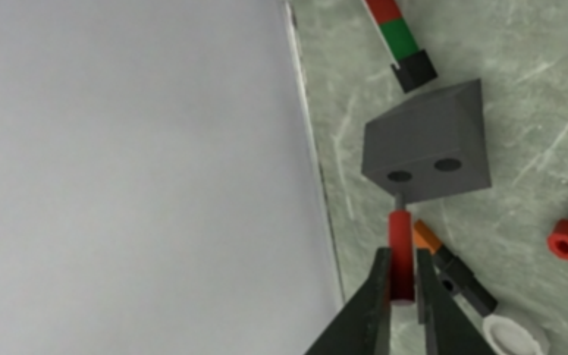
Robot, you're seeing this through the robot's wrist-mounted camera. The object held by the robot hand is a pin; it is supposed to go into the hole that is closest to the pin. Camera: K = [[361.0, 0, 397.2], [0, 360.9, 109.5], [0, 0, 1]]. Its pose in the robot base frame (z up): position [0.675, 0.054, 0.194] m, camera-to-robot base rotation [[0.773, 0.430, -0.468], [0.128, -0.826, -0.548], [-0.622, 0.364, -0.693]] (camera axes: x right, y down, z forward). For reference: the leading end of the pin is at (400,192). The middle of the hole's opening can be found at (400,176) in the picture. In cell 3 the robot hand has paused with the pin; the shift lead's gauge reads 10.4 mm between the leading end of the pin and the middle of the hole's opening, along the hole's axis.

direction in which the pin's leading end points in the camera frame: [-0.01, -0.76, 0.65]
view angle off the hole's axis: 64°
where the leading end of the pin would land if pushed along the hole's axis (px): (400,175)
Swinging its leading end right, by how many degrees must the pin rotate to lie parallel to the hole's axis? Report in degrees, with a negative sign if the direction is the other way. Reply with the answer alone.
1
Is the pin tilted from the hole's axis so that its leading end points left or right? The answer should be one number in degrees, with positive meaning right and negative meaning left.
-1
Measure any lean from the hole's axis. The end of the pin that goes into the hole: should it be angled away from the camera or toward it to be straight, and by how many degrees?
Toward the camera, 4°
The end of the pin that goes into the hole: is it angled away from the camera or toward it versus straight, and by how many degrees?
Away from the camera, 4°
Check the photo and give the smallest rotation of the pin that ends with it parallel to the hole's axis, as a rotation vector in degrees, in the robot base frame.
[3, -1, -3]
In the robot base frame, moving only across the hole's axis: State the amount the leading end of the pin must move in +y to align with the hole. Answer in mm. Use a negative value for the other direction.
-1.4
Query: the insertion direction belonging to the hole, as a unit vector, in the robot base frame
[-0.61, 0.34, -0.71]
